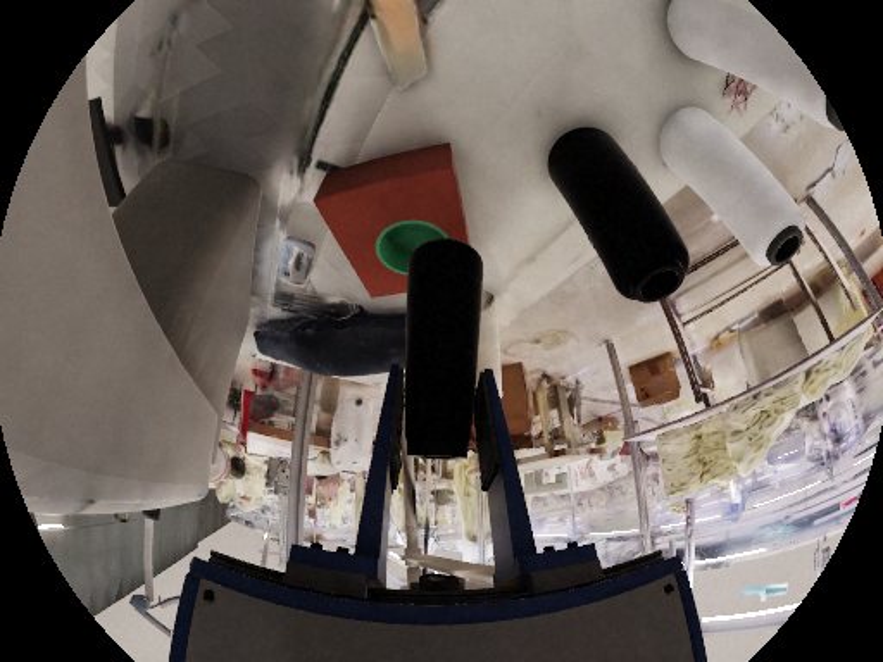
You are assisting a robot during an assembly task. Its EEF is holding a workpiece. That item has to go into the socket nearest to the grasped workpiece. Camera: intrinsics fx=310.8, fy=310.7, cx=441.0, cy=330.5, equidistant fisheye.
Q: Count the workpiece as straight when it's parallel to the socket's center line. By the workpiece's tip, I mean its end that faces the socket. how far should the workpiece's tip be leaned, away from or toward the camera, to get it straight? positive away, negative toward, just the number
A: +4.8°
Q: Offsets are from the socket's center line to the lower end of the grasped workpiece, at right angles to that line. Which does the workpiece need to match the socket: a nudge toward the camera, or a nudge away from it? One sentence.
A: It needs a nudge away from the camera.
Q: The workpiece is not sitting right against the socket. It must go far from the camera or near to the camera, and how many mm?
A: Far from the camera, by 10 mm.
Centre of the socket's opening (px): [414, 250]
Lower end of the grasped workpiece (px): [445, 261]
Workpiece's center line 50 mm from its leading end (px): [442, 334]
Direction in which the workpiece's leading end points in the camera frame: [0.04, -0.89, 0.45]
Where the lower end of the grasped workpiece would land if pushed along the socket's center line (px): [444, 239]
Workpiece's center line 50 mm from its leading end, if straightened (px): [448, 330]
